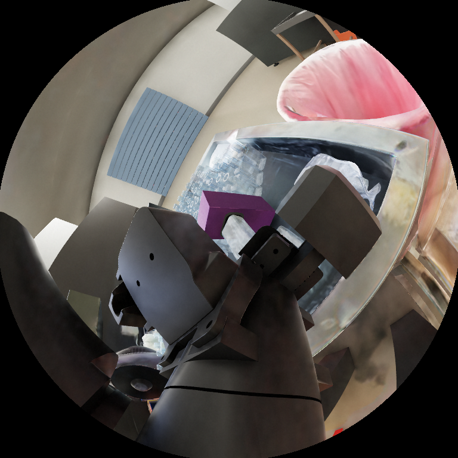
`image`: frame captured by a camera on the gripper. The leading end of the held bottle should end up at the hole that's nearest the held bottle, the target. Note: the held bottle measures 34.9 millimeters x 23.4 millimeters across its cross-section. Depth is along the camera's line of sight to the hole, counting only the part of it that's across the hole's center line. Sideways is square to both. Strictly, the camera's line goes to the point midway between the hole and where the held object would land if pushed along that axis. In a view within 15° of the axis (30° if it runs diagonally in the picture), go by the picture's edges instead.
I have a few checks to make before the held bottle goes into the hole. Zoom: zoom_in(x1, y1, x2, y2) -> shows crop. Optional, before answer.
zoom_in(180, 180, 280, 280)
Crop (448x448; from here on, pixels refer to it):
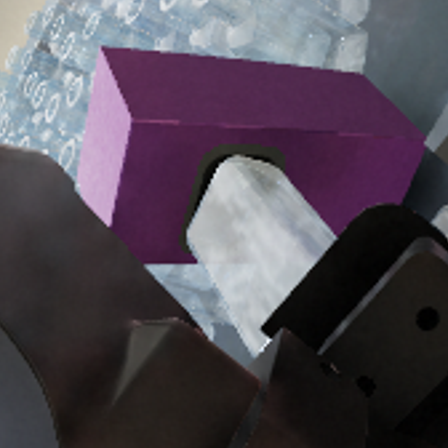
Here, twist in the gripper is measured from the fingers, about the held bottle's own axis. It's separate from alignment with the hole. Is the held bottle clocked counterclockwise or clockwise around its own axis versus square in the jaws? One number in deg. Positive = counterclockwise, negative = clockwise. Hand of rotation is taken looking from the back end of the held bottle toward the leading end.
14
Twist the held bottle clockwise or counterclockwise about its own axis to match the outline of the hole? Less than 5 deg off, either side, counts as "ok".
counterclockwise
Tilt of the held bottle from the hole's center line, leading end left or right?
left
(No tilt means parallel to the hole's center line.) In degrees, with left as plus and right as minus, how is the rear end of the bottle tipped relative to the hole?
-4°
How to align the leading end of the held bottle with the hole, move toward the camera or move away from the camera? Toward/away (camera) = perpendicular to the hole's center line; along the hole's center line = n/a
away
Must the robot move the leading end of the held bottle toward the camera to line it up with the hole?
no
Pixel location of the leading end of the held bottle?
(230, 203)
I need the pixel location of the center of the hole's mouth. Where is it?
(232, 202)
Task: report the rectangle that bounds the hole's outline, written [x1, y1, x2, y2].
[188, 154, 276, 246]
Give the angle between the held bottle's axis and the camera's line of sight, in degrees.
41
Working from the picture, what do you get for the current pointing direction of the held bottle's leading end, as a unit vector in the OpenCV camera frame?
[-0.36, -0.55, 0.75]
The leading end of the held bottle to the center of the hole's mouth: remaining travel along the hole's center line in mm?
3.1 mm
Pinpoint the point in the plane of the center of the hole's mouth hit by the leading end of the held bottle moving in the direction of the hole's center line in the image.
(227, 197)
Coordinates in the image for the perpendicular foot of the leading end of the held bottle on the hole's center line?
(235, 208)
